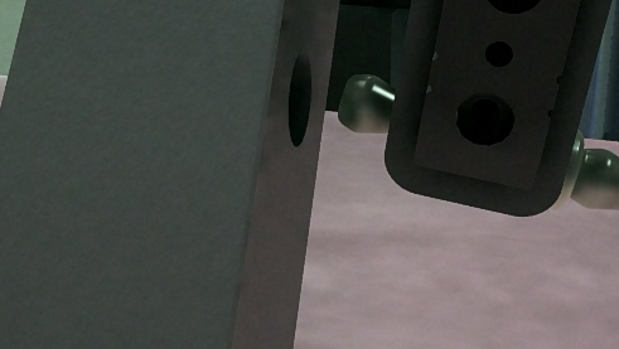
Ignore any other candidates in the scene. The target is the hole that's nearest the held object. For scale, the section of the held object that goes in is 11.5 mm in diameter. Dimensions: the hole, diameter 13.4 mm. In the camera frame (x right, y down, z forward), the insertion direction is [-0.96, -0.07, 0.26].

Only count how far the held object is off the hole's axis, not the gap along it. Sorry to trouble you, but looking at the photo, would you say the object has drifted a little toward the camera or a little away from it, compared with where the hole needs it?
away

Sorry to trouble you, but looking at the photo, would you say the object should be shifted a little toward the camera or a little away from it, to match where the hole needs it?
toward

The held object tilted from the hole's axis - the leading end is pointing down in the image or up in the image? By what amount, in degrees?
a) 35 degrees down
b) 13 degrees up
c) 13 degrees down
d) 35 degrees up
b

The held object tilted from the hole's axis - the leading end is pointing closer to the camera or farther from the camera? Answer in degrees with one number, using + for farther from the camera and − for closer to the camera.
-6

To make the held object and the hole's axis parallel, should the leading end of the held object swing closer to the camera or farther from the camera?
farther
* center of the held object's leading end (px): (342, 97)
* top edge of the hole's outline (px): (303, 50)
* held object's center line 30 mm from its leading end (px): (557, 162)
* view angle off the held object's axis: 85 degrees
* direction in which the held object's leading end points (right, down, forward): [-0.94, -0.29, 0.16]
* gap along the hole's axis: 5.6 mm
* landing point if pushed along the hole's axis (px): (303, 94)
